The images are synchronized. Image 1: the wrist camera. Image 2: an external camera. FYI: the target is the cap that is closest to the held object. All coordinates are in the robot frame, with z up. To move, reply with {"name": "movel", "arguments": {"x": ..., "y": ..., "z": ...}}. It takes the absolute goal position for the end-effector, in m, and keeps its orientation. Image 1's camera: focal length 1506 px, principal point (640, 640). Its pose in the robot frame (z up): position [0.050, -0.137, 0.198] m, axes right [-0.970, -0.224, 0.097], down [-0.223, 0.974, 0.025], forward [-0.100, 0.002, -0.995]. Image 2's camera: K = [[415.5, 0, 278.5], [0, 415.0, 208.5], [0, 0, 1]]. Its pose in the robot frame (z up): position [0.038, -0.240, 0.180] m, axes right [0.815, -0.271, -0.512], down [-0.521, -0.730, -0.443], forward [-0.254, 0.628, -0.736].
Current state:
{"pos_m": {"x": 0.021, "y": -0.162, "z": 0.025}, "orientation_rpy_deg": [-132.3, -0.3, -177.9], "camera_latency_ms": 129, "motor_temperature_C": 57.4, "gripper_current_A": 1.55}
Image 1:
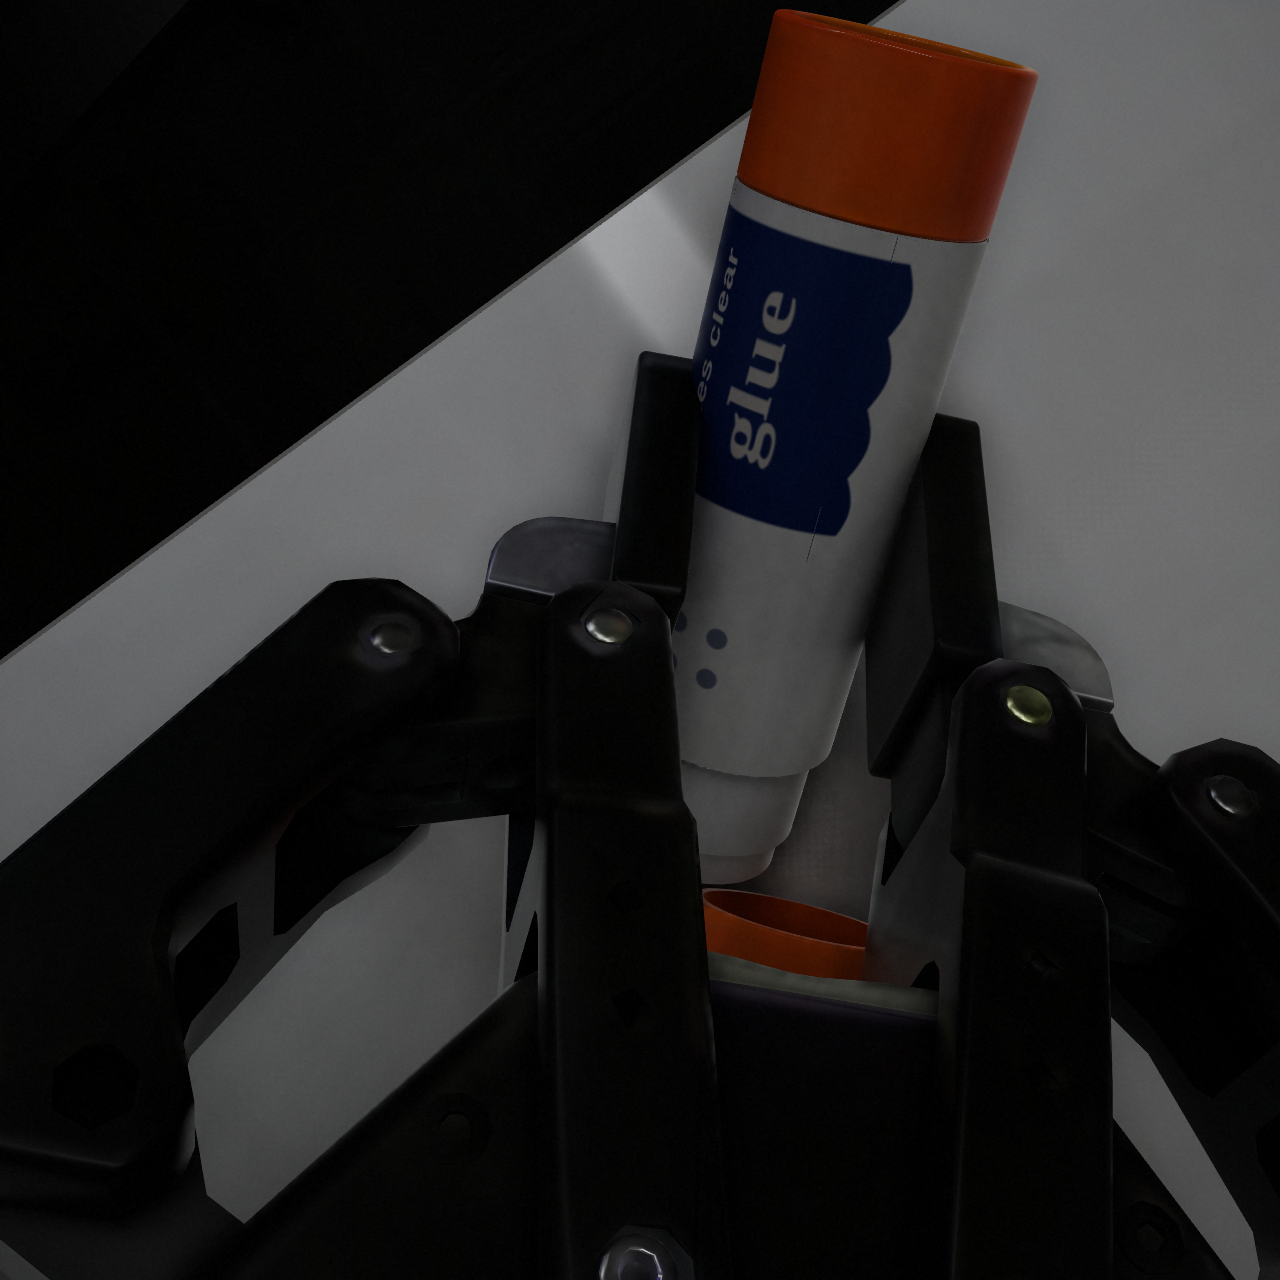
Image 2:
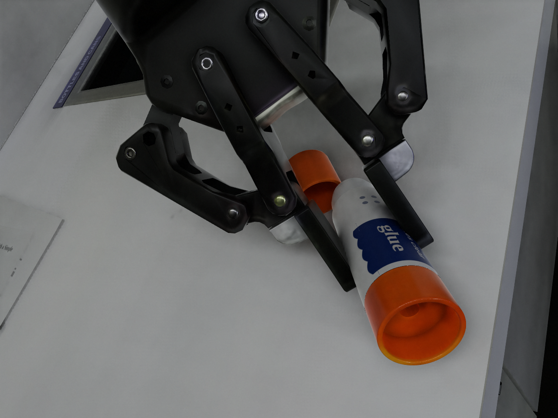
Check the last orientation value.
[-132.3, -0.3, -177.9]
